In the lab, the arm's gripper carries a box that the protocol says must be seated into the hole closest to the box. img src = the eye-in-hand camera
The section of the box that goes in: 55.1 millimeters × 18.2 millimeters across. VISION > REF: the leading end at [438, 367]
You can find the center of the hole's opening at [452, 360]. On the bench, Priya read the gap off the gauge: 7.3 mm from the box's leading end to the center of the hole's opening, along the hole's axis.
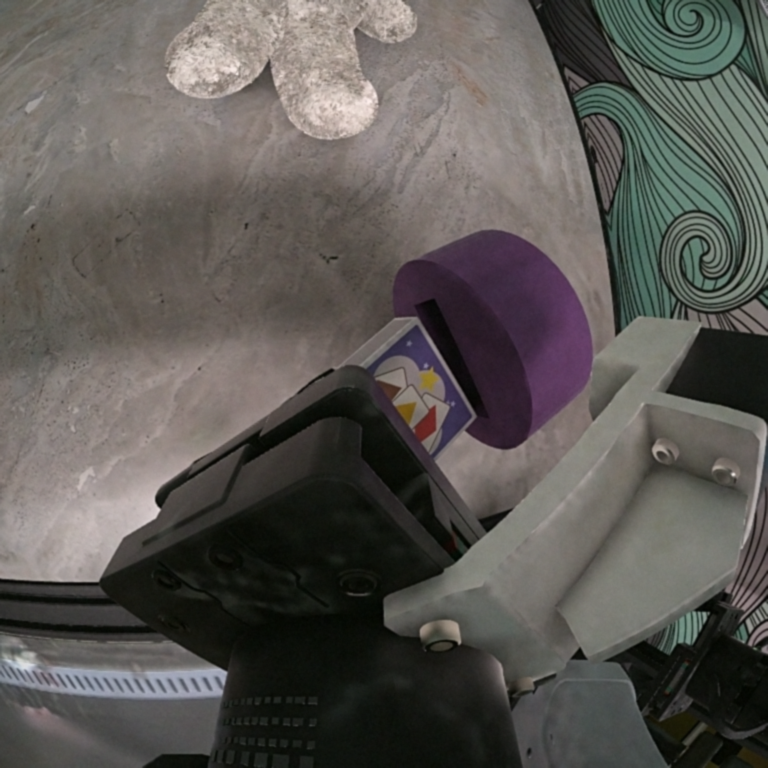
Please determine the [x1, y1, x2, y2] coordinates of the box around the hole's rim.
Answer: [413, 298, 490, 418]
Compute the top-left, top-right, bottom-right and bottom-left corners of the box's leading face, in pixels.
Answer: [395, 316], [418, 315], [478, 416], [454, 409]
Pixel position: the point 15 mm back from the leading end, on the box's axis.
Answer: [415, 389]
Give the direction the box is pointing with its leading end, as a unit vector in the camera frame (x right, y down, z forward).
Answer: [0.71, -0.65, 0.29]
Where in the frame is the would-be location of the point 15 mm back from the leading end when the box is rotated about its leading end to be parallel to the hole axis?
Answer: [411, 384]
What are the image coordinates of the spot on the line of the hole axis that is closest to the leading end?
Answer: [439, 368]
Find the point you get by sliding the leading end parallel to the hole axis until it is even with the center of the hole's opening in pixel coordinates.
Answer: [451, 359]
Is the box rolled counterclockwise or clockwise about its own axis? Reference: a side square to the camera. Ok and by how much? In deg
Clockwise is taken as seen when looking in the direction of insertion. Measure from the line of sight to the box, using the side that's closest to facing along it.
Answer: clockwise, 28°
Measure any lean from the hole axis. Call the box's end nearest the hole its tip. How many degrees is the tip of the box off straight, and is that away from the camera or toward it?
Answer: 2°, away from the camera
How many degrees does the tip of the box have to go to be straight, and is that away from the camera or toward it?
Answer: 2°, toward the camera
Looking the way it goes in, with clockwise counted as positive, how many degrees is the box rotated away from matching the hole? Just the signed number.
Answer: +9
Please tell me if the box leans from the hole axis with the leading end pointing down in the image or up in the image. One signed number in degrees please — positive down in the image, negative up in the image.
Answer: -11
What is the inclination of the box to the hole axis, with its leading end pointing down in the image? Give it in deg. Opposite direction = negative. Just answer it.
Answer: -11
